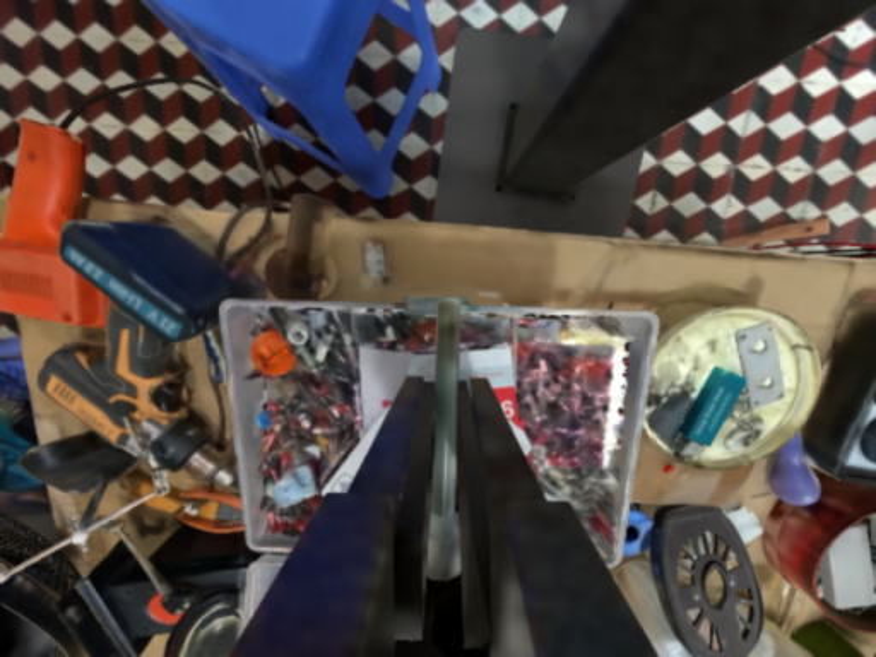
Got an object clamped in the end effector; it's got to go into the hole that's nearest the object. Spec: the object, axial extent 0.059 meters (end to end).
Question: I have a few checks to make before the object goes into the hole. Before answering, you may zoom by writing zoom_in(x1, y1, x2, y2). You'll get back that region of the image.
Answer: zoom_in(290, 317, 630, 657)
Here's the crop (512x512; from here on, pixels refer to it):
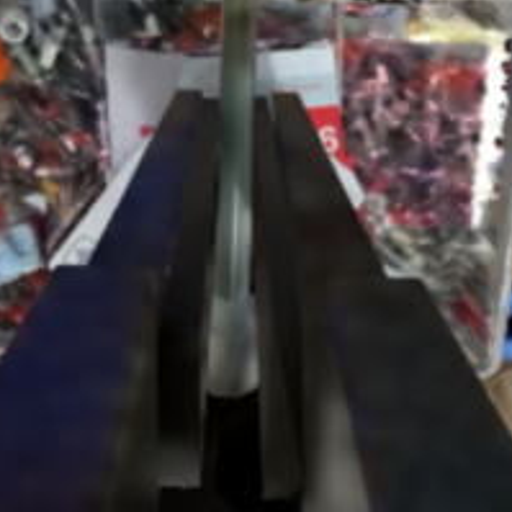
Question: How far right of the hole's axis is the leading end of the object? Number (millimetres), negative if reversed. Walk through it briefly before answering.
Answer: Leading end at (226, 376), hole at (259, 462)
Gap along the axis ≈ 8.8 mm
Pushed straight in, it lands at (223, 425)
Its miss has a component of 38.4 px left
Scale that way ≈ 6.93 px/mm
Offset = 38.4 / 6.93 = 5.5 mm
So: -5.5
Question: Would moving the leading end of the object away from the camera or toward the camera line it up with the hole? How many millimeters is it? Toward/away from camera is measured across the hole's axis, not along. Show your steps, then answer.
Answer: Leading end at (226, 376), hole at (259, 462)
Gap along the axis ≈ 8.8 mm
Pushed straight in, it lands at (223, 425)
Its miss has a component of 30.9 px away from the camera
Scale that way ≈ 7.25 px/mm
Offset = 30.9 / 7.25 = 4.3 mm
So: toward, 4.3 mm
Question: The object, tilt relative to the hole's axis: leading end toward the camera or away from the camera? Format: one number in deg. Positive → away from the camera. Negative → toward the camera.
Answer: -8
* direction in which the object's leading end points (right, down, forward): [-0.05, 1.00, 0.05]
